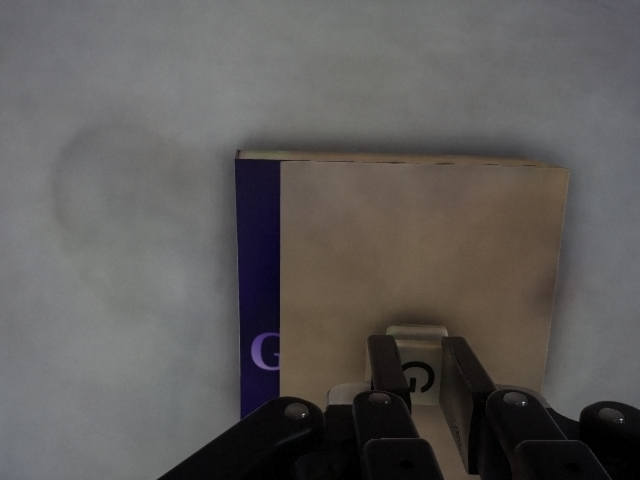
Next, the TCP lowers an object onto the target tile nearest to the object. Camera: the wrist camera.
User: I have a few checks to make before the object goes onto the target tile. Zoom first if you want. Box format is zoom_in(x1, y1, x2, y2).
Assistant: zoom_in(330, 300, 460, 430)
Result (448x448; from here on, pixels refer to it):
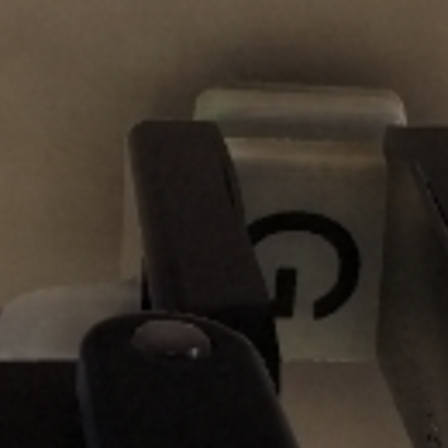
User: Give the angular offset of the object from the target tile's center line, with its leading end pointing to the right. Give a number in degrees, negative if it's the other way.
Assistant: -3.1
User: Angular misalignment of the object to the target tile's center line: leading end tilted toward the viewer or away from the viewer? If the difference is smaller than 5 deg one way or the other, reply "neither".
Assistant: neither
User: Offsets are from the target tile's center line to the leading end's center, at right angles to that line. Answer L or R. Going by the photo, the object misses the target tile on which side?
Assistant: L
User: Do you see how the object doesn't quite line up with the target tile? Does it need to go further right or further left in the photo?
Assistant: It needs to go further right.
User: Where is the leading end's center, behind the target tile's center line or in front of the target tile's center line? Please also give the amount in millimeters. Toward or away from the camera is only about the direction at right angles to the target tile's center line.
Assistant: in front, 2 mm
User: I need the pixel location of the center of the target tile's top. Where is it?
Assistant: [296, 209]
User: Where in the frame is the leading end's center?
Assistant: [278, 236]
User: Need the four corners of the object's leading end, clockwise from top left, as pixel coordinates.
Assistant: [177, 134], [396, 141], [377, 336], [164, 330]
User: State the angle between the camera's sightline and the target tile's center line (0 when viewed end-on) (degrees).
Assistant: 26.9 deg
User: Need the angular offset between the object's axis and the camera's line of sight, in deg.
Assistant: 29.2 deg
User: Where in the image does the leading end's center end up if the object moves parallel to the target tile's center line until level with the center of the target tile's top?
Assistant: [270, 197]
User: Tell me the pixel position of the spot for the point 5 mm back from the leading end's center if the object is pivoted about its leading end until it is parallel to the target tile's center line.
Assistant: [284, 263]
